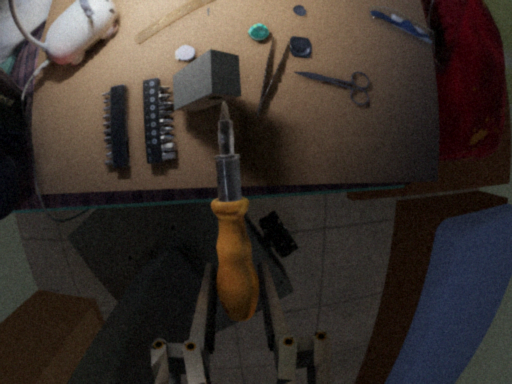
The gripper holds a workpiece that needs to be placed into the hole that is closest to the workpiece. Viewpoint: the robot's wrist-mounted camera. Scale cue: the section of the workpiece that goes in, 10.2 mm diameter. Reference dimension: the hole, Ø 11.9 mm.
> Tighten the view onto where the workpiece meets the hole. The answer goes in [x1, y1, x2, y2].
[180, 50, 280, 150]
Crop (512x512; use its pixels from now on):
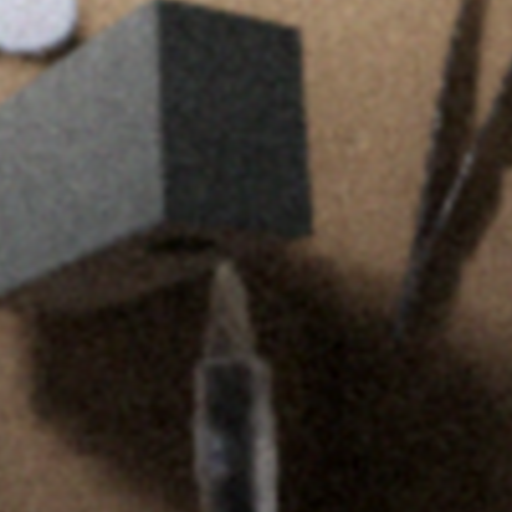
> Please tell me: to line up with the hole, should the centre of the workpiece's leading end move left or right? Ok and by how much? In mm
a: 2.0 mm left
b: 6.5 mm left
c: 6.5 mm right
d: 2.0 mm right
b
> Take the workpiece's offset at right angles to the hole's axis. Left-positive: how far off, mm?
-6.5 mm
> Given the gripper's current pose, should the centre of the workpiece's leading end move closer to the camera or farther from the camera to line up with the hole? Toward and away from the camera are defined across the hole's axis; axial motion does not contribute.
farther
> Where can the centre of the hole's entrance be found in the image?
(180, 246)
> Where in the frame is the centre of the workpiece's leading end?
(226, 262)
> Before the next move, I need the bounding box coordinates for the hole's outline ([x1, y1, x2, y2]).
[142, 237, 218, 255]
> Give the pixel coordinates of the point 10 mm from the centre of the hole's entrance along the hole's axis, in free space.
(183, 308)
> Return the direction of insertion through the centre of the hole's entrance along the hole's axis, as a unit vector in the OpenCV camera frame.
[-0.07, -0.98, -0.19]
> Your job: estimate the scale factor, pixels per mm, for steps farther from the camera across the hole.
1.4
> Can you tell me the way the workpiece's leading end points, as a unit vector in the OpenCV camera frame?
[-0.05, -0.98, -0.20]
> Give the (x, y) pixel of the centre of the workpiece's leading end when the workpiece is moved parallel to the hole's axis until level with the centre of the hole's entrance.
(223, 211)
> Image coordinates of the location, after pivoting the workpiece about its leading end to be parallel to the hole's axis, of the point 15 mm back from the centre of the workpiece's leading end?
(232, 368)
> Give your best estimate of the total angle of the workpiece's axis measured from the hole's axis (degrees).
1
